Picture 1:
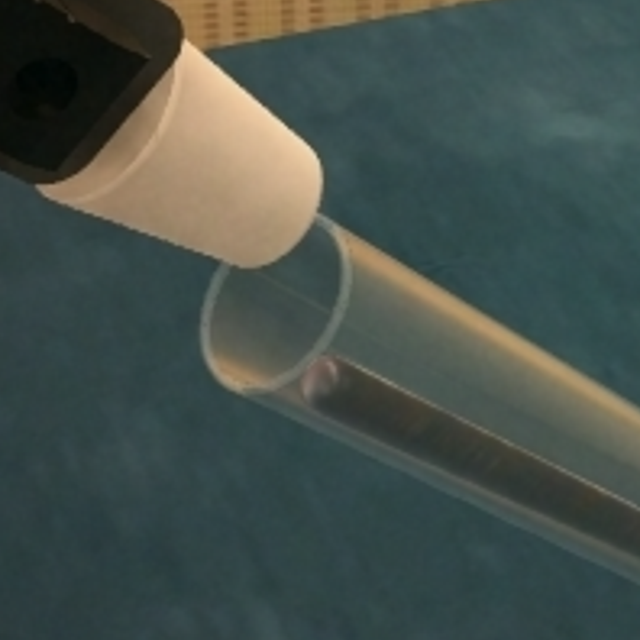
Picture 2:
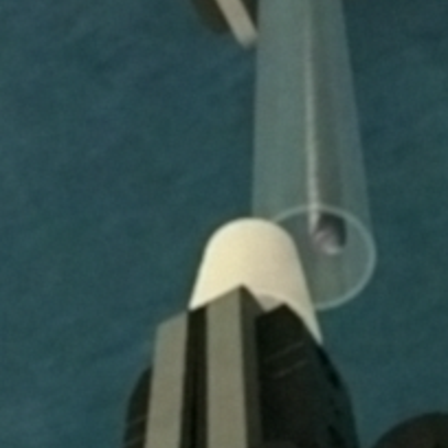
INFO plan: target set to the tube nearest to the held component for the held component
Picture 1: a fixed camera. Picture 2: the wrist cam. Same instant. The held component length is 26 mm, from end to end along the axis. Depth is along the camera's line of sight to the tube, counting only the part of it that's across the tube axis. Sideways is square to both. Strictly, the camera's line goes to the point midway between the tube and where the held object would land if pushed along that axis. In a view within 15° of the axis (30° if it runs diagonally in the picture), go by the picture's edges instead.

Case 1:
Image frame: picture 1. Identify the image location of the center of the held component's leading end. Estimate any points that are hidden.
[271, 205]
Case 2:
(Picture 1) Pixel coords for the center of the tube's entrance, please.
[271, 299]
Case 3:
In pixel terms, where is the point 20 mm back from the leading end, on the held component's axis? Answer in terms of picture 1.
[140, 128]
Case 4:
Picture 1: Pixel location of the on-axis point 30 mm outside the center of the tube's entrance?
[63, 185]
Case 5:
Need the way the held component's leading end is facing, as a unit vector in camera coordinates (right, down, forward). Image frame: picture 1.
[0.53, 0.37, 0.76]
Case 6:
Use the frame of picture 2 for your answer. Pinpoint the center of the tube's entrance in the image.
[313, 260]
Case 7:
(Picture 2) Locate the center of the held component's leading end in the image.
[251, 256]
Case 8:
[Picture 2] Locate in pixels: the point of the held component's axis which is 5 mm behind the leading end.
[251, 273]
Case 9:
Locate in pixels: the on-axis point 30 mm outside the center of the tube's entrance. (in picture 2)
[319, 369]
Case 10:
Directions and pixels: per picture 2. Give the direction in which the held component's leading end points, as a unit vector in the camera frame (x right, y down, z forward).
[0.04, -0.64, 0.76]
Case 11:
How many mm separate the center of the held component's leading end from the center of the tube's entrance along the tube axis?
1.7 mm
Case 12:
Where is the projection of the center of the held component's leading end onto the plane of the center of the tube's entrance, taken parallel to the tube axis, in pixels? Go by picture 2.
[251, 251]
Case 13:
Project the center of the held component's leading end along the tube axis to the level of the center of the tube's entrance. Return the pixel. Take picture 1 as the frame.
[281, 211]
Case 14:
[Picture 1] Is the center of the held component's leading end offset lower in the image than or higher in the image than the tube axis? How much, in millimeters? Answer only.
Higher, 8.8 mm
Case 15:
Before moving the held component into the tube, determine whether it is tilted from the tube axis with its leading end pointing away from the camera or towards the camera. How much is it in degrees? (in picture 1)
0 degrees
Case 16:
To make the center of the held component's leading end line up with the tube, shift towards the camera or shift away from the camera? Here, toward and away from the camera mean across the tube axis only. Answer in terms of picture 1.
Towards
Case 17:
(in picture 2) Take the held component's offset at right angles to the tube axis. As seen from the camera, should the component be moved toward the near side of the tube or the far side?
far
